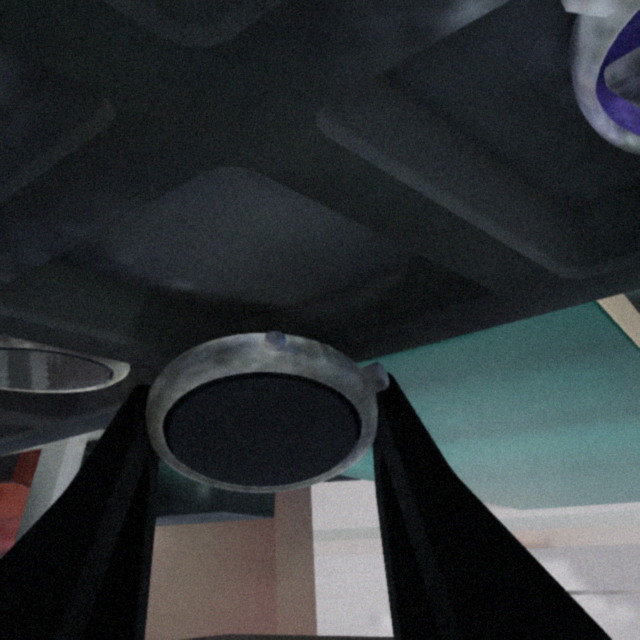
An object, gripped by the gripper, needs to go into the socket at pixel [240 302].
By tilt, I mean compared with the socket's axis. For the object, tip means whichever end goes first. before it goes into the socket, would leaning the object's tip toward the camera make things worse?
no
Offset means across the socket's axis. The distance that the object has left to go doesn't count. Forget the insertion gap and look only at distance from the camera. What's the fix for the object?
Move it toward the camera.
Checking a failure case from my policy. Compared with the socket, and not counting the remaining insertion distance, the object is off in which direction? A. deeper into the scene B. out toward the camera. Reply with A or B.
A
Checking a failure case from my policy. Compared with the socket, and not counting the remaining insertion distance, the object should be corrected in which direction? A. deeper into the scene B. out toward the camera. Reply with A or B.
B
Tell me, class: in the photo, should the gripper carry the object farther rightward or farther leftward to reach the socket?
It should carry it farther leftward.
